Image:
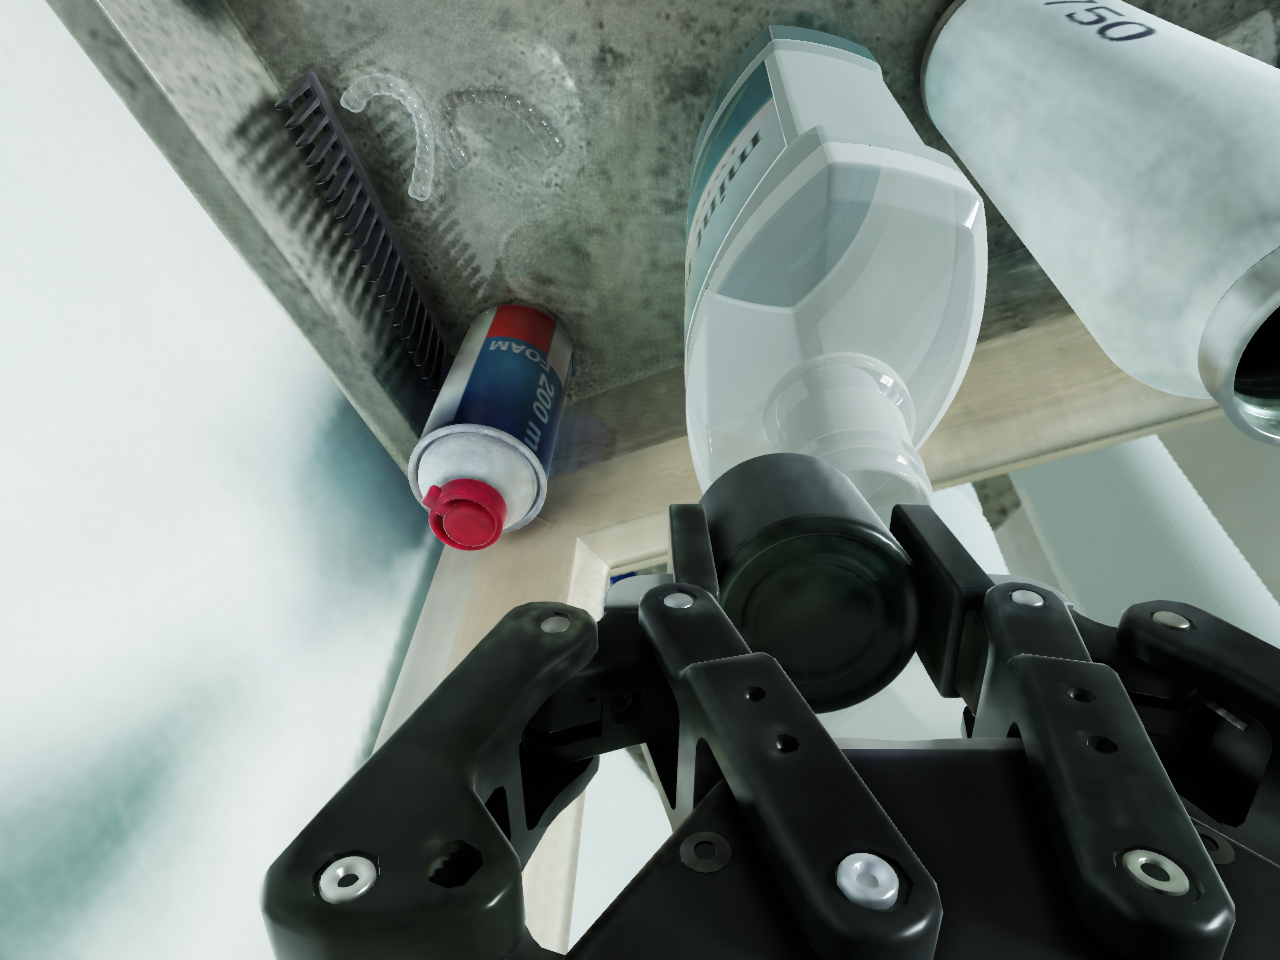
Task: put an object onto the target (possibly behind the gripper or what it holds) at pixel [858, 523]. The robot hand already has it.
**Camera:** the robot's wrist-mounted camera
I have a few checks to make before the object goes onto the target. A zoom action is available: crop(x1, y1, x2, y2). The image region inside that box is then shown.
crop(490, 320, 1000, 830)
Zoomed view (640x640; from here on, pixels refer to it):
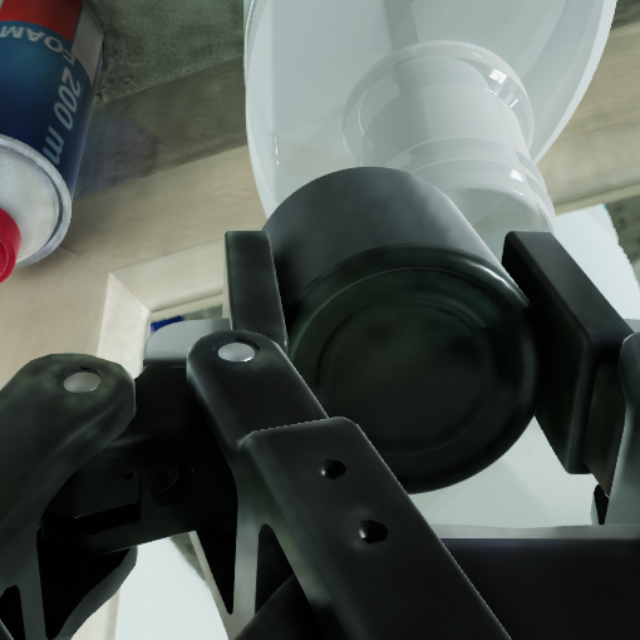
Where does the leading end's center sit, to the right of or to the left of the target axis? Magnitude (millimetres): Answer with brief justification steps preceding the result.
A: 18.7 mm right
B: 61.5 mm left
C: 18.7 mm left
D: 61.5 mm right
Leading end at [361, 273], target at [462, 255]
Gap along the axis ≈ 8.1 mm
Pushed straight on, it lands at [358, 243]
Its miss has a component of 100.4 px left
Scale that way ≈ 5.38 px/mm
Offset = 100.4 / 5.38 = 18.7 mm
So: C
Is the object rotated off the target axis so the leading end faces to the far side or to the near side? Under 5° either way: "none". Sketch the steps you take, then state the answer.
If it were straight, the object would be seen about 44° from end-on
It's seen about 24° from end-on
Its tail end leans 44 - 24 = 20° to the near side, so its leading end points to the far side
So: Far side
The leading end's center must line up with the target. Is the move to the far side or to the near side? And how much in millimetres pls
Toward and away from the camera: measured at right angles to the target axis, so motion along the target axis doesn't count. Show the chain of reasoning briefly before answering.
Leading end at [361, 273], target at [462, 255]
Gap along the axis ≈ 8.1 mm
Pushed straight on, it lands at [358, 243]
Its miss has a component of 27.4 px to the near side
Scale that way ≈ 3.88 px/mm
Offset = 27.4 / 3.88 = 7.1 mm
So: Far side, 7.1 mm
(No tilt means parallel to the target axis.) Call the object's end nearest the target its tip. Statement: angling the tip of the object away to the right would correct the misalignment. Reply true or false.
true
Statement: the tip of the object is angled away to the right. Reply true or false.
false
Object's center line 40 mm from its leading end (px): [407, 376]
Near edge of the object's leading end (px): [335, 168]
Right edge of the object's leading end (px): [474, 249]
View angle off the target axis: 44°
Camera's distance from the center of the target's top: 20.2 cm
